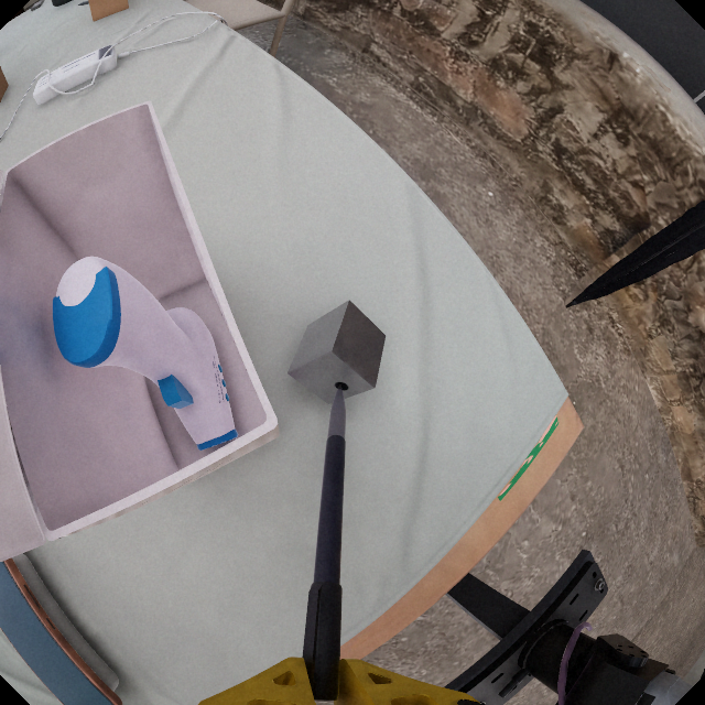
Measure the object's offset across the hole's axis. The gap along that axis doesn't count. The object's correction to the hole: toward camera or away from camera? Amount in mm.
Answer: Away from camera, 5 mm.
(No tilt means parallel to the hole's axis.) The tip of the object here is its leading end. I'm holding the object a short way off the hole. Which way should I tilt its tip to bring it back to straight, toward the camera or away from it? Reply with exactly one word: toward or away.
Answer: toward
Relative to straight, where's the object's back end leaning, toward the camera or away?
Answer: It's leaning toward the camera.
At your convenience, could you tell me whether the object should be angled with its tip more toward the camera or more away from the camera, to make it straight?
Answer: Toward
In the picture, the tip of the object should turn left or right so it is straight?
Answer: right
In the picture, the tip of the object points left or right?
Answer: left
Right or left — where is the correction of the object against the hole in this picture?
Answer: Right
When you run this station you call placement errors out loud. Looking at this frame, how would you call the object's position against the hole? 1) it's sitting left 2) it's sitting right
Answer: 1
